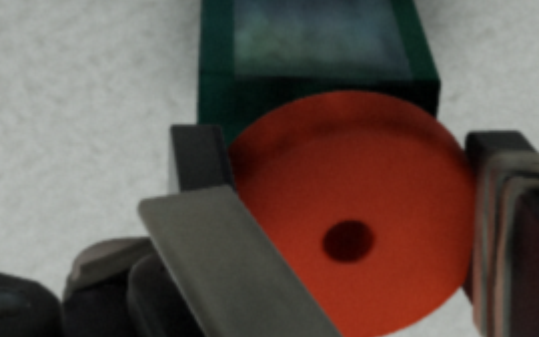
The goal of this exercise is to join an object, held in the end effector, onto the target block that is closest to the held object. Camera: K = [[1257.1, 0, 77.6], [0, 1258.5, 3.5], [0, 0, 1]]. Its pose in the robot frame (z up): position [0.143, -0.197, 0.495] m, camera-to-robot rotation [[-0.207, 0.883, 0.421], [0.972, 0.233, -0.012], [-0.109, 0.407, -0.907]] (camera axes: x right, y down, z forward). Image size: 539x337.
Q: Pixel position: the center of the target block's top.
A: [314, 154]
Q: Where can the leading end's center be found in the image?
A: [335, 200]
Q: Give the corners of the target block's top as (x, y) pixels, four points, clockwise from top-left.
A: [200, 72], [442, 80], [424, 234], [196, 223]
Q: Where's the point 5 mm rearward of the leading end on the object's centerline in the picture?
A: [342, 222]
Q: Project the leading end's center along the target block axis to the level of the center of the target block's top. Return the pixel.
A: [327, 140]
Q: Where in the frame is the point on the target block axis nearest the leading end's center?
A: [321, 215]
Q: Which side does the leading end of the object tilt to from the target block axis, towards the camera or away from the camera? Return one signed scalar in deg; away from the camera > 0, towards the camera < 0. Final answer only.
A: -4
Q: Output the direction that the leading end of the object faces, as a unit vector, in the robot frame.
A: [-0.03, -0.13, -0.99]
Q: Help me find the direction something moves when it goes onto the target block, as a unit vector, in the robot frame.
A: [0.00, 0.00, -1.00]
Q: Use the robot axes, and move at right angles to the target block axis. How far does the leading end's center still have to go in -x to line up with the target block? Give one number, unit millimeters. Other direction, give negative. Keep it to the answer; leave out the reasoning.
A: -2.9
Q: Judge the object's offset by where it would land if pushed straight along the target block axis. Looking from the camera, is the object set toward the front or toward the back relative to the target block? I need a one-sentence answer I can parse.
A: It is set toward the front.
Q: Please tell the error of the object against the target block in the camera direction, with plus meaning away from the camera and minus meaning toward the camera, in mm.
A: -2.2 mm
